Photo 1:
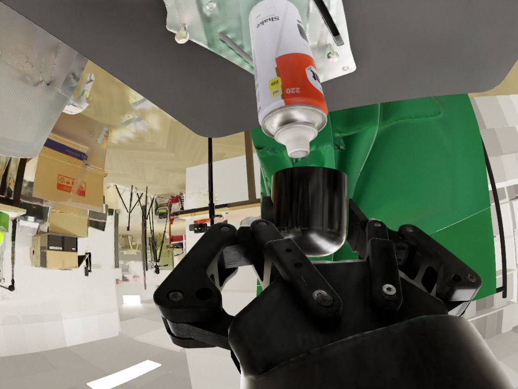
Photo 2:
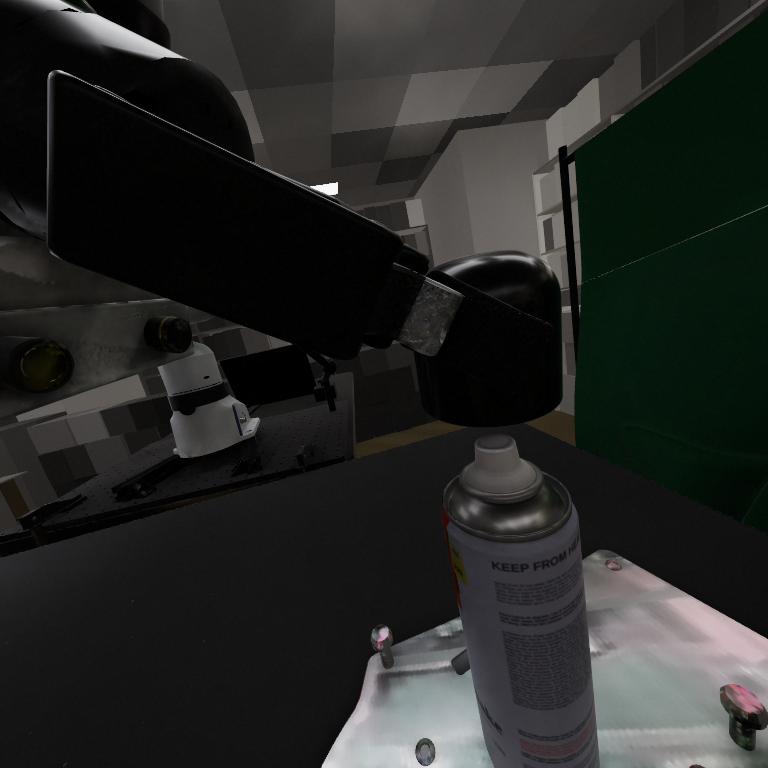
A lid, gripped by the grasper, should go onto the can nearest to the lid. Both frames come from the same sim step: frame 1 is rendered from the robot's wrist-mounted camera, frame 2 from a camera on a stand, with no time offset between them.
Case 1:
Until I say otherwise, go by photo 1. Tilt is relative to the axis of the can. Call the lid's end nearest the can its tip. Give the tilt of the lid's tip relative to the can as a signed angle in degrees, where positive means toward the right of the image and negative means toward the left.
+8°
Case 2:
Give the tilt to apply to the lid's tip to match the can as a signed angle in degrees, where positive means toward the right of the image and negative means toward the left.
-8°
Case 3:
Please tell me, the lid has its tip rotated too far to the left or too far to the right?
Too far to the right.
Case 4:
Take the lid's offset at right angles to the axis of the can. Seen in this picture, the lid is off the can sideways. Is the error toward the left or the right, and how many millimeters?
Toward the right, 5 mm
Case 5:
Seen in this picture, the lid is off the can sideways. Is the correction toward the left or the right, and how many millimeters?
Toward the left, 5 mm
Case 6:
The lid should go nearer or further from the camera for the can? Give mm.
Nearer, 2 mm.
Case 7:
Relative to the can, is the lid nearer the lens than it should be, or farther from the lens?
Farther
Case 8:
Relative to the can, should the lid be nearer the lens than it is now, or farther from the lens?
Nearer
